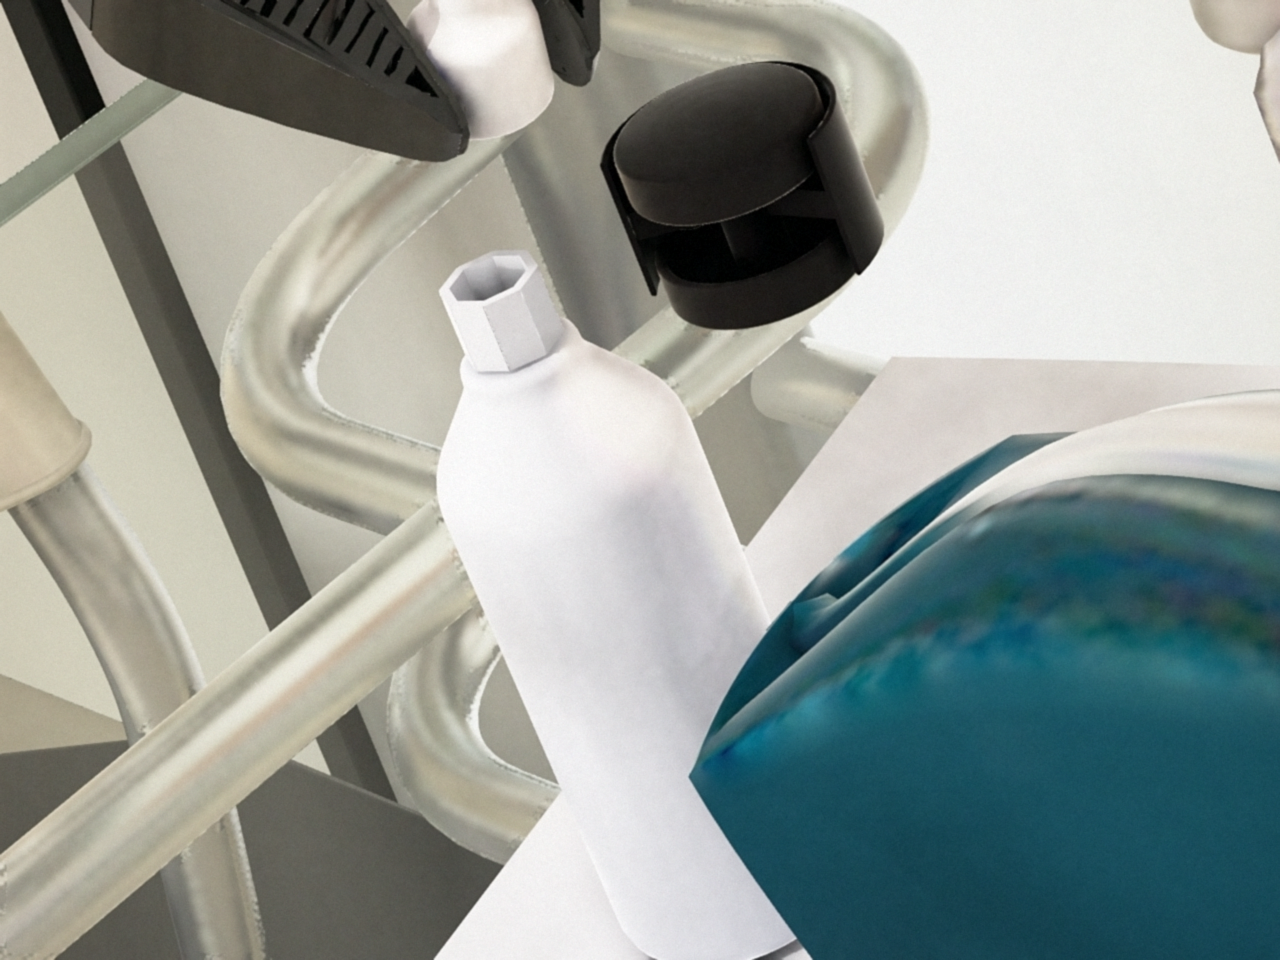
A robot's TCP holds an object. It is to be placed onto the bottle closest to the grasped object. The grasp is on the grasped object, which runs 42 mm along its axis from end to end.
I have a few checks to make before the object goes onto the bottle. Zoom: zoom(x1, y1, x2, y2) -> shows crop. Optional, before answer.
zoom(230, 0, 750, 520)
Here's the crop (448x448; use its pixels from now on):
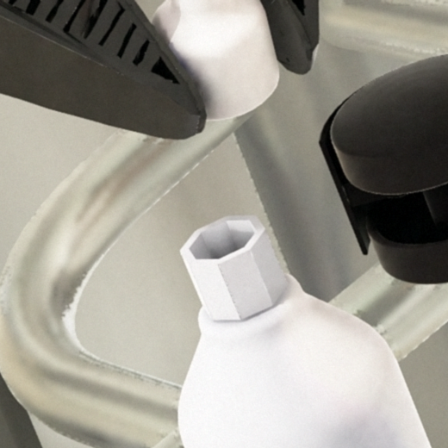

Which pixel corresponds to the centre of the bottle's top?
(222,239)

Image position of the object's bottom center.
(221,87)

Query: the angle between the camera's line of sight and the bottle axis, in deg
61.9 deg

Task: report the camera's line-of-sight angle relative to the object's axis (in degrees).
54.6 deg

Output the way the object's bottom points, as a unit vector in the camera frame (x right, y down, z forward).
[0.15, 0.75, 0.64]

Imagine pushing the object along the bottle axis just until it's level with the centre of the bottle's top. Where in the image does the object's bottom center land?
(269,207)

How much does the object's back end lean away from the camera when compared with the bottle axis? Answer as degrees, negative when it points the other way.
-9.7

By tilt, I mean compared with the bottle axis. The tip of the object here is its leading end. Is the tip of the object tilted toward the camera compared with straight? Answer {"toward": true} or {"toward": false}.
{"toward": false}

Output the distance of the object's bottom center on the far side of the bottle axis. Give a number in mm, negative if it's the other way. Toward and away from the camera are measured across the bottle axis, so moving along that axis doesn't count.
4.2

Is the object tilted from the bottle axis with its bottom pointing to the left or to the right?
Left

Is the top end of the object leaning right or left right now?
Right
